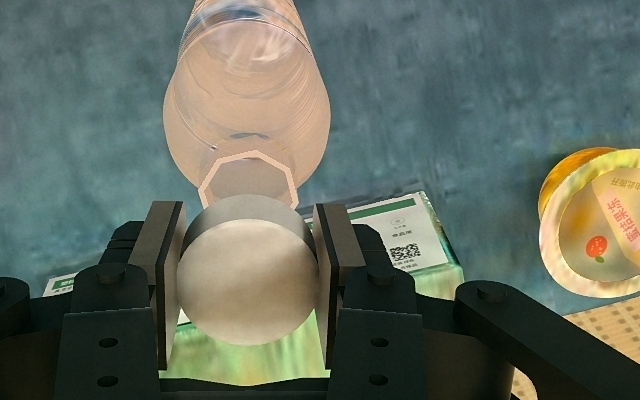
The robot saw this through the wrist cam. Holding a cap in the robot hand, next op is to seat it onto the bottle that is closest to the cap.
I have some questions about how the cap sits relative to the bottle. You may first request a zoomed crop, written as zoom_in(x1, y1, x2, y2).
zoom_in(80, 120, 340, 380)
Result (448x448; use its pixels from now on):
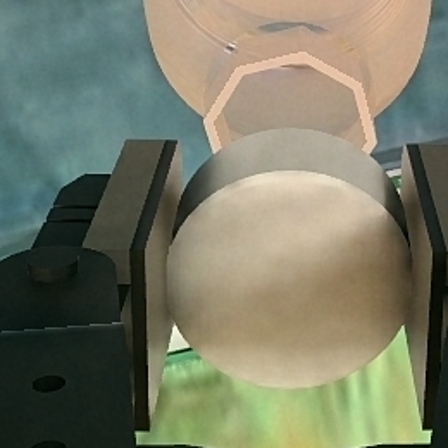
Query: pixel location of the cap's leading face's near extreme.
(290, 127)
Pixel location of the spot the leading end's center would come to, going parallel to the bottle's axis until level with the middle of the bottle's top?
(290, 165)
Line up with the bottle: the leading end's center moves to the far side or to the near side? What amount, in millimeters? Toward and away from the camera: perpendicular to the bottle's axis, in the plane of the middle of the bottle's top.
5 mm to the near side
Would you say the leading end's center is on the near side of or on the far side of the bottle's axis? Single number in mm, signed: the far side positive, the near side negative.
+5
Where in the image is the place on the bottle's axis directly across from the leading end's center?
(291, 198)
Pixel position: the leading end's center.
(291, 234)
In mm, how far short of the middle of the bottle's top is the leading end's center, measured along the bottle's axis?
21 mm
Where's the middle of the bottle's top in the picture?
(290, 132)
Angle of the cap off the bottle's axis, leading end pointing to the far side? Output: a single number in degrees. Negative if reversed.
+2
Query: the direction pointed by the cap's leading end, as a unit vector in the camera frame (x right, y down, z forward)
[-0.08, -0.39, 0.92]
